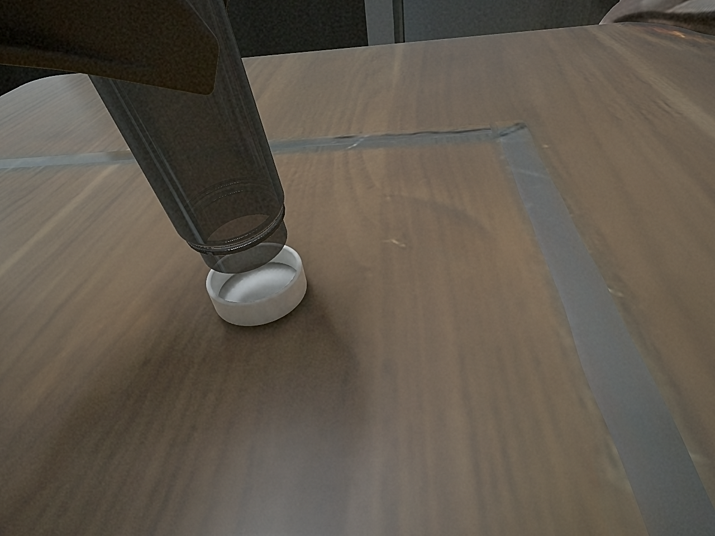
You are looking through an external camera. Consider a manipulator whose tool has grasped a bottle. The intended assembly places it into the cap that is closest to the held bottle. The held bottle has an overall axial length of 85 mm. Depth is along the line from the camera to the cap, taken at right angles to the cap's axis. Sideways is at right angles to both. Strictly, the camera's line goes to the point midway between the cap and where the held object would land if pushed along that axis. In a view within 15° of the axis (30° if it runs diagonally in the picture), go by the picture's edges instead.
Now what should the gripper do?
Swing the bottle's top 4° to the right and 5° away from the viewer, pivoting on its leading end. Then guide it straight in.

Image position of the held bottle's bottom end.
(245, 242)

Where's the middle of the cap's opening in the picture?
(254, 270)

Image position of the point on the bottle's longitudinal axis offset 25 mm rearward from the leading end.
(219, 183)

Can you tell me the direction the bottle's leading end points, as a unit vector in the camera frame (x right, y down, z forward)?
[0.14, 0.69, 0.71]

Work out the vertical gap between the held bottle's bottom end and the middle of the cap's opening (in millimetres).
13

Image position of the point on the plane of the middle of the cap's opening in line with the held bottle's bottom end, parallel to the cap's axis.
(254, 270)
